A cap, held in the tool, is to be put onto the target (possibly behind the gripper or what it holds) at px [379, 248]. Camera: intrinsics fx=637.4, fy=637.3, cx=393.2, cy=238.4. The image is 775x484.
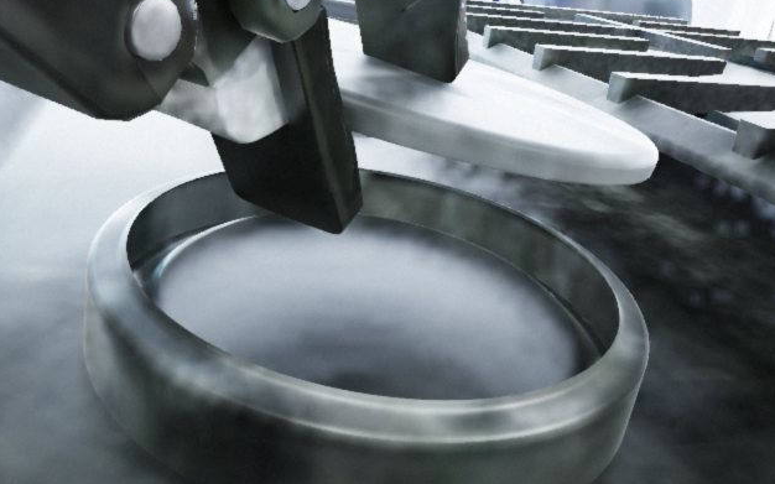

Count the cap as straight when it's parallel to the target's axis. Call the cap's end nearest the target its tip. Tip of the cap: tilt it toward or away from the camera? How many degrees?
Away, 2°

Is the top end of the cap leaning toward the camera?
No

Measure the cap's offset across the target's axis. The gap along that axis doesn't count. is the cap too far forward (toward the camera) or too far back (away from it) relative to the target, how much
too far back, 11.4 mm

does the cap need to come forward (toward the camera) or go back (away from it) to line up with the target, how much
forward, 11.4 mm

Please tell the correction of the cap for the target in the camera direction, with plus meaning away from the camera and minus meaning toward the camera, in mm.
-11.4 mm

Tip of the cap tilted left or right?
Left

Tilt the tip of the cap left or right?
Right
